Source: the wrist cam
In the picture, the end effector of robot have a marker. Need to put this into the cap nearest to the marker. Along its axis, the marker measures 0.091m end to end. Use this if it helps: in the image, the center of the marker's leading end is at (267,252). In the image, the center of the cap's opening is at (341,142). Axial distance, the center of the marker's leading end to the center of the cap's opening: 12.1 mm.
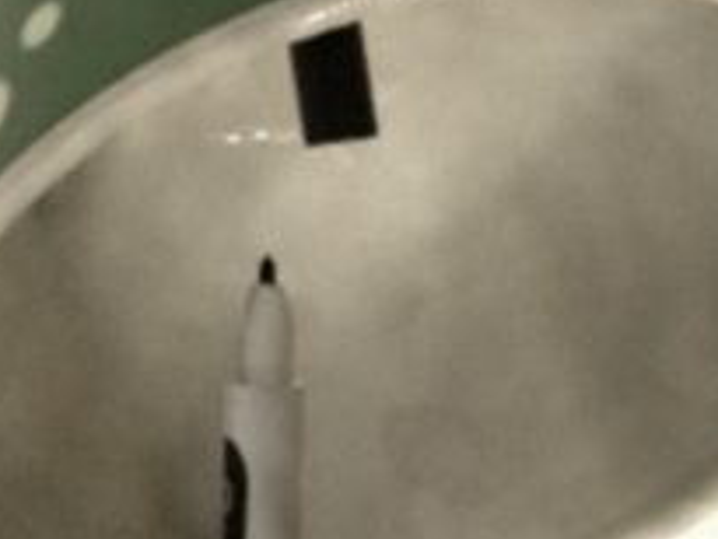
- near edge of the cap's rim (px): (342,142)
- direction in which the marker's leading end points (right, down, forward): [0.01, -0.99, -0.12]
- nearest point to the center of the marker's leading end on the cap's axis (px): (355,233)
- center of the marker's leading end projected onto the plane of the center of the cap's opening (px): (252,154)
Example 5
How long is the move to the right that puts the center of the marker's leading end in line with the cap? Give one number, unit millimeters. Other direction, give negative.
11.4
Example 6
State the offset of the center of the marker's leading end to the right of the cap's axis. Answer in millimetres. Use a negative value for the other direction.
-11.4
